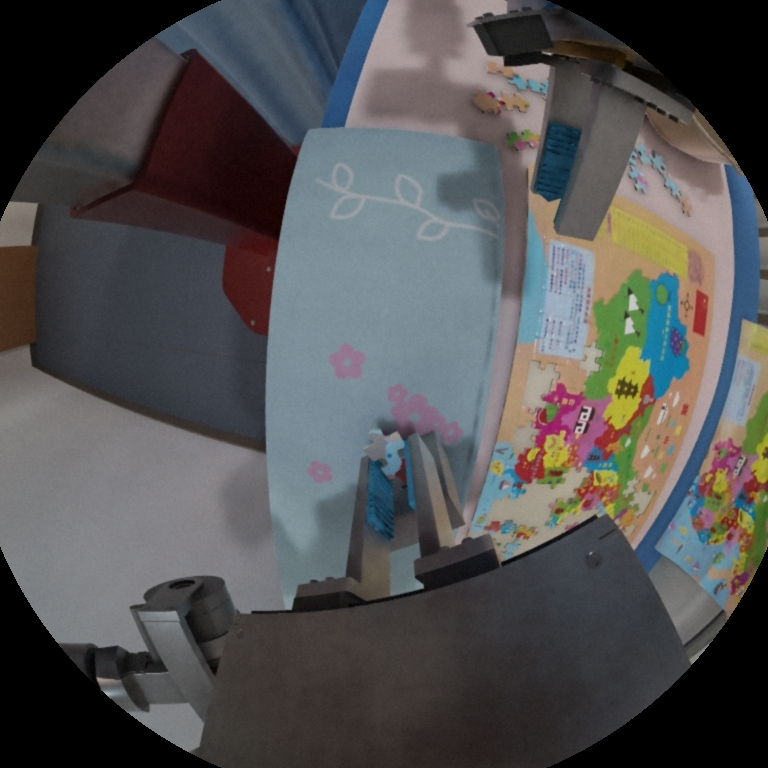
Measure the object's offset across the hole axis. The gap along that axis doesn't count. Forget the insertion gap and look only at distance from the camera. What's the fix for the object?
Move it away from the camera.

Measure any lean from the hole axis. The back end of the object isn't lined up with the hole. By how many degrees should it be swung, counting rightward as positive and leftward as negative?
+3°

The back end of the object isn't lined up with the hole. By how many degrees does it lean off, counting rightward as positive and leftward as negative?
-3°

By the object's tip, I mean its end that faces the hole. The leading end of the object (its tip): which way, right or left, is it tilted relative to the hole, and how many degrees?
Right, 3°

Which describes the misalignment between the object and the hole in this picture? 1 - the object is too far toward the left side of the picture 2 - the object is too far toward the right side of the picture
1

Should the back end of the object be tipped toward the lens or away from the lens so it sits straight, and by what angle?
Away from the lens, 8°

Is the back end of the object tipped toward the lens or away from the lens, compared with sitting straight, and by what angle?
Toward the lens, 8°

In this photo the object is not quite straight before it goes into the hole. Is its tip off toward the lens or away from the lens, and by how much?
Away from the lens, 8°
